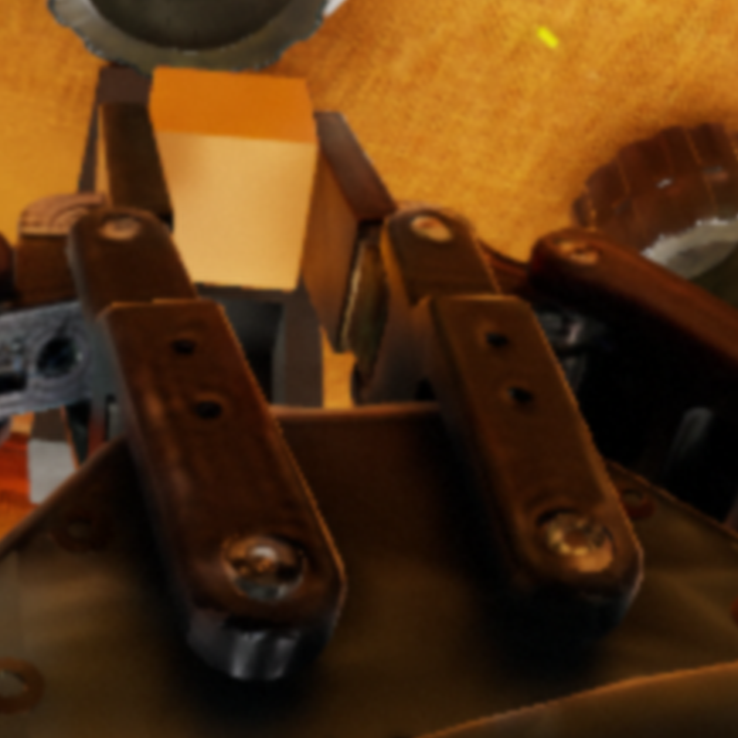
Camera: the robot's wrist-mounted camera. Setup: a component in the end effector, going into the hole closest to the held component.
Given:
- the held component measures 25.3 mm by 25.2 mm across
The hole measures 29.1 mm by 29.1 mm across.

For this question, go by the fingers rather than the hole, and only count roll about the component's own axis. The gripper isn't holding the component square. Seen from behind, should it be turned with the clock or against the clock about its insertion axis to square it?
It should be turned against the clock.
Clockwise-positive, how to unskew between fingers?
-8.8°
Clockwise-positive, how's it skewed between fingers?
+8.8°
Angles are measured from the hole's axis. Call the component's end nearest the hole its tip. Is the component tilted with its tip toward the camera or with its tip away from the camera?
It's tilted 15.2° with its tip toward the camera.
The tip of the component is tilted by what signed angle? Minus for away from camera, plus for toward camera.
+15.2°
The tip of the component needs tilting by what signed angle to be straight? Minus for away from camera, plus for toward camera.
-15.2°
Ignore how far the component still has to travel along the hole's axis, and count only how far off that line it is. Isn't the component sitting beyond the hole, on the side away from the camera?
Yes
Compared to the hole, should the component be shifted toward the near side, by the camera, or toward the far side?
Toward the near side, 5.9 mm.
